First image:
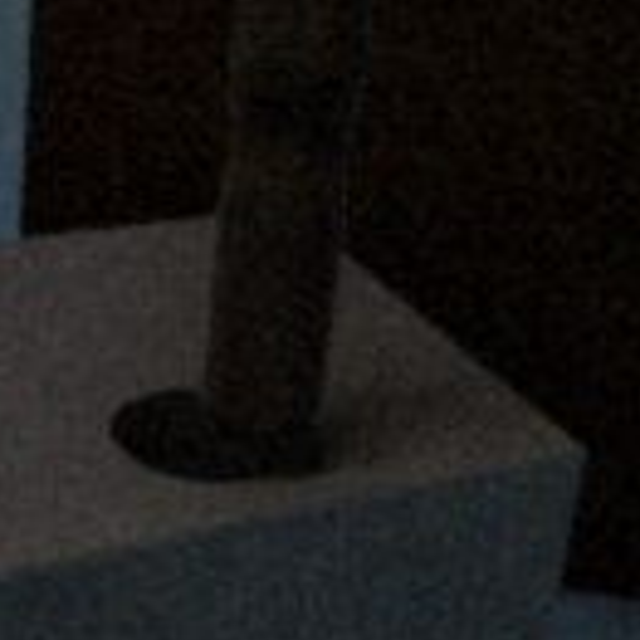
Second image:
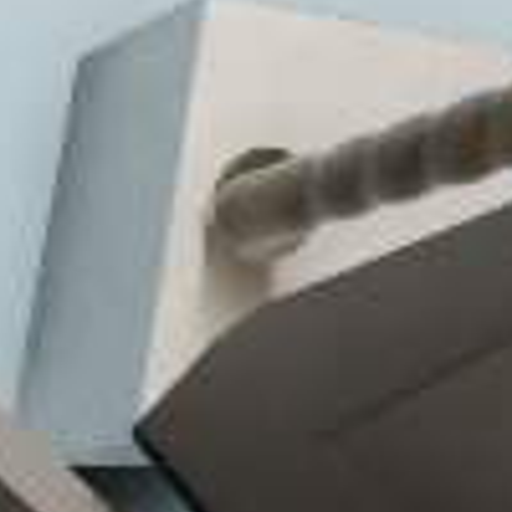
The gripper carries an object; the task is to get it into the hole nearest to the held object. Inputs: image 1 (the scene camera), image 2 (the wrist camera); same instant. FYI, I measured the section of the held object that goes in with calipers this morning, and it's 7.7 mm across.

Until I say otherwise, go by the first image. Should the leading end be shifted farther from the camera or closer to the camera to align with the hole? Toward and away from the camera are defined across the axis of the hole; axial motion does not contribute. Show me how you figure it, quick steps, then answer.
The first image: leading end at (259, 421), hole at (207, 434)
The second image: leading end at (245, 214), hole at (266, 204)
Let g be the gap along the axis, d the offset away from the first image's camera, and s the offset to the right in the first image
s ≈ 3.1 mm
In the first image it looks 1.2 mm out along the axis: 0.87 g + 0.5 d - 0.01 s = 1.2
In the second image it looks 0.3 mm across the axis (down is positive): 0.83 d + 0.56 s = 0.3
Solving: g = 2.4 mm, d = -1.7 mm
Answer: Farther
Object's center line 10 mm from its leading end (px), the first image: (274, 281)
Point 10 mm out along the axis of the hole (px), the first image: (219, 296)
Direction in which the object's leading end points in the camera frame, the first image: [-0.22, 0.81, 0.54]
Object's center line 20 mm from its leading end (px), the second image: (335, 184)
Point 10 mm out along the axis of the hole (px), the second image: (310, 189)
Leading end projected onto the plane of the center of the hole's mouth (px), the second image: (235, 217)
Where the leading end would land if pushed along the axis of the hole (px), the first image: (256, 453)
